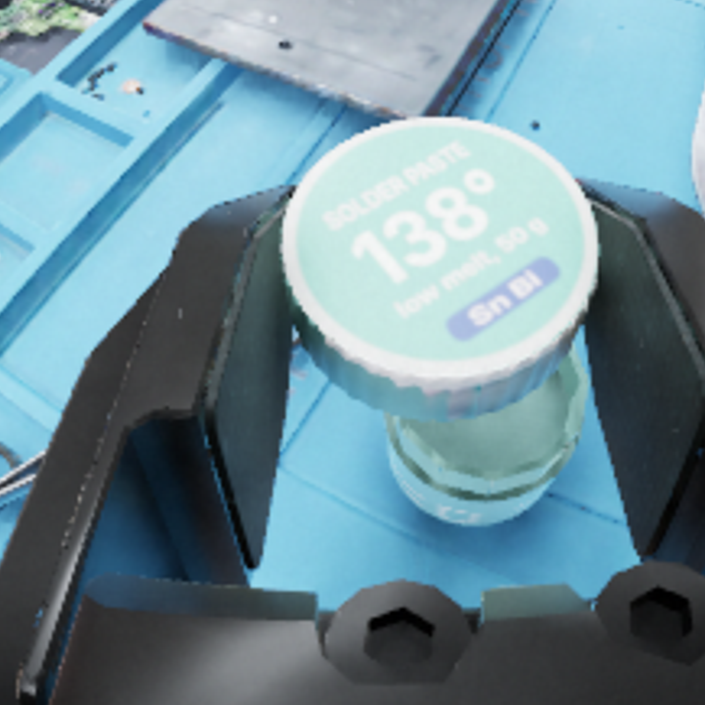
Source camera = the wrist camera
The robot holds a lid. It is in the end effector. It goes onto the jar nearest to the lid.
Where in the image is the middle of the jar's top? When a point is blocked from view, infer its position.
(490, 384)
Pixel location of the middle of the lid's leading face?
(437, 285)
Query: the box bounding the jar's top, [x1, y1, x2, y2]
[391, 300, 586, 478]
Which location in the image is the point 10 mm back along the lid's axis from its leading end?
(440, 240)
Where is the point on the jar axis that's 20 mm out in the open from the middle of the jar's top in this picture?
(505, 327)
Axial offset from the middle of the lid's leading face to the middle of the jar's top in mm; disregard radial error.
29.2 mm
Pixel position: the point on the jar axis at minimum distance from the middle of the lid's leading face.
(513, 294)
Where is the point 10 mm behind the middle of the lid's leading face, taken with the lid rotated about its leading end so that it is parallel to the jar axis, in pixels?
(440, 241)
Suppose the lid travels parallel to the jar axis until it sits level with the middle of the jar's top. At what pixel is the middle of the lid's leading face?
(429, 377)
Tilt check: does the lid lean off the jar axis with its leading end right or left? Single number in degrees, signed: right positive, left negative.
0
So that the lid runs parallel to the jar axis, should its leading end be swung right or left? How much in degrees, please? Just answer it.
0°
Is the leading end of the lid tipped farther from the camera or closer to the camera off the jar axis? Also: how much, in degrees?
closer, 1°
